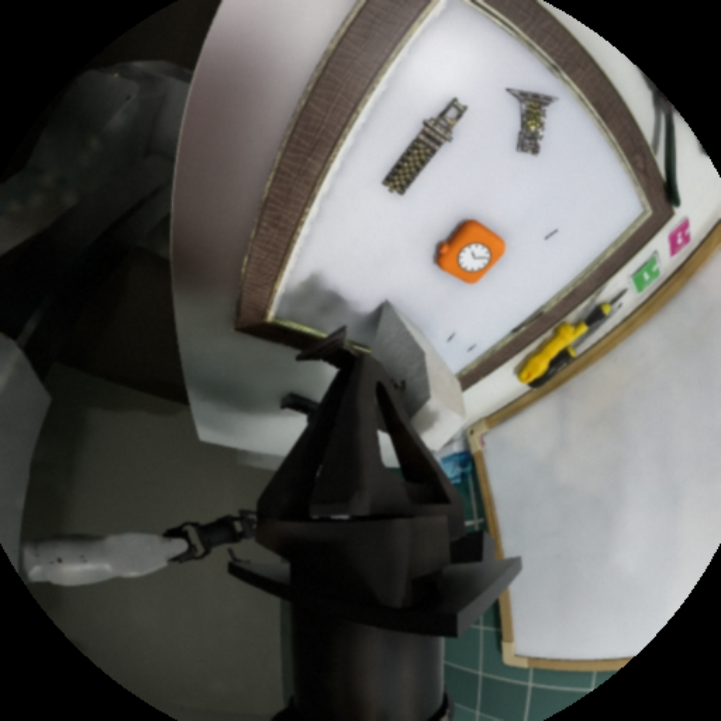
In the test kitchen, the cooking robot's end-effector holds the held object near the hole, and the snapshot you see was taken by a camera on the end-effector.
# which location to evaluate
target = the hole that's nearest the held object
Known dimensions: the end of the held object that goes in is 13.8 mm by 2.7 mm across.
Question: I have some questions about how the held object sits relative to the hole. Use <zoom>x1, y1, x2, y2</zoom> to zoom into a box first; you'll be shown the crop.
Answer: <zoom>300, 300, 450, 450</zoom>
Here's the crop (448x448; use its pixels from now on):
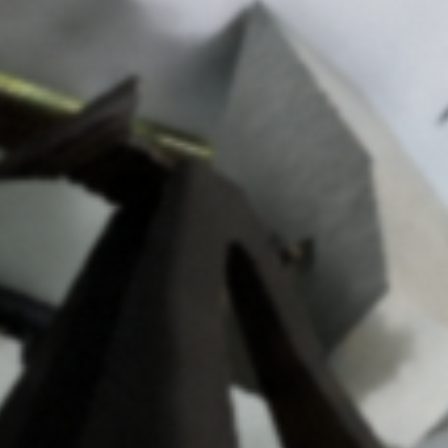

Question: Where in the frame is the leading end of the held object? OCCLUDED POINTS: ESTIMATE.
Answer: (277, 267)

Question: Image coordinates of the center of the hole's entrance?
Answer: (276, 268)

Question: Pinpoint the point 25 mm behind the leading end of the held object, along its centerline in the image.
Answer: (189, 213)

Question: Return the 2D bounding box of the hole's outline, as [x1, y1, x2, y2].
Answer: [239, 235, 316, 299]

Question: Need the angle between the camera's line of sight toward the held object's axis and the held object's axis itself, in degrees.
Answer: 43.6

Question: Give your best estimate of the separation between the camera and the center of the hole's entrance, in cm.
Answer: 16.0 cm

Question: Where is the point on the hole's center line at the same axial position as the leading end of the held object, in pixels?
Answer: (266, 262)

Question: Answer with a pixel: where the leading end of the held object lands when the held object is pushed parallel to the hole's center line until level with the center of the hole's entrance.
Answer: (287, 273)

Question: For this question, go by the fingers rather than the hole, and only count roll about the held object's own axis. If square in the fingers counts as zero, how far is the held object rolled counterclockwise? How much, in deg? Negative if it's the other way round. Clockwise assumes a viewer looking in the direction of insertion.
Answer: -1.8

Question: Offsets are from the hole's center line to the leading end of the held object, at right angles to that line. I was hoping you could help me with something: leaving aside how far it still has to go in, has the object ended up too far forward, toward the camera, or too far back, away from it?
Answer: forward

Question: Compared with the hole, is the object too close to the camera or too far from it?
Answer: Too close
